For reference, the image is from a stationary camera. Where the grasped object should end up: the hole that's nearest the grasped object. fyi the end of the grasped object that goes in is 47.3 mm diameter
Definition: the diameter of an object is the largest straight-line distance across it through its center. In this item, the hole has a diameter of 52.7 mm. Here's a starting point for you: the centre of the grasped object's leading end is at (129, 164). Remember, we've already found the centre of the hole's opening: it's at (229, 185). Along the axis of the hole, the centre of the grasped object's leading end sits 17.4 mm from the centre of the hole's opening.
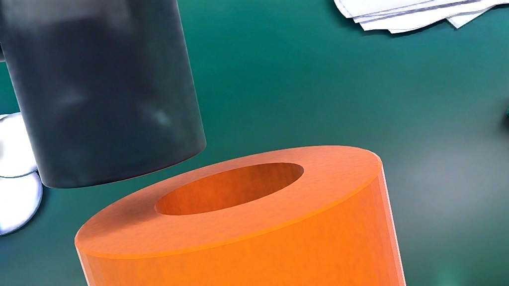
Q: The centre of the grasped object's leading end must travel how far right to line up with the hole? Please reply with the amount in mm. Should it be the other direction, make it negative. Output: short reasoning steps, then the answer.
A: Leading end at (129, 164), hole at (229, 185)
Gap along the axis ≈ 17.4 mm
Pushed straight in, it lands at (145, 218)
Its miss has a component of 89.2 px left
Scale that way ≈ 3.11 px/mm
Offset = 89.2 / 3.11 = 28.7 mm
So: 28.7
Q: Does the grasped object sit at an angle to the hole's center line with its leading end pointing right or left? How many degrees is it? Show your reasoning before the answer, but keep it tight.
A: Leading end at (129, 164)
30 mm back along its center line: (105, 64)
If it were straight, that would be at (101, 65)
The difference has a component of 4.9 px right
At about 3.63 px/mm, that's 4.9 / 3.63 = 1.3 mm
Its rear end leans asin(1.3 / 30) = 2° that way, so its leading end points left
So: Left, 2°
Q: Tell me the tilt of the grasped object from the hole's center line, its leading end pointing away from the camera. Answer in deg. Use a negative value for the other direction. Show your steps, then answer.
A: If it were straight, the grasped object would be seen about 83° from end-on
It's seen about 79° from end-on
Its rear end leans 83 - 79 = 4° toward the camera, so its leading end points away from the camera
So: 4
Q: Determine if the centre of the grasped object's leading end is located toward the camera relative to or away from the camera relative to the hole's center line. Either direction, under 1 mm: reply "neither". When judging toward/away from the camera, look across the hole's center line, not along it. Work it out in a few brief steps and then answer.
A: Leading end at (129, 164), hole at (229, 185)
Gap along the axis ≈ 17.4 mm
Pushed straight in, it lands at (145, 218)
Its miss has a component of 8.2 px toward the camera
Scale that way ≈ 0.74 px/mm
Offset = 8.2 / 0.74 = 11.1 mm
So: Toward
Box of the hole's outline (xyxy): [153, 162, 303, 215]
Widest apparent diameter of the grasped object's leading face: 167 px
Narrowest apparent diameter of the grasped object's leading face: 30 px
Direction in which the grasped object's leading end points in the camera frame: [0.17, 0.96, 0.20]
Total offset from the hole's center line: 30.8 mm
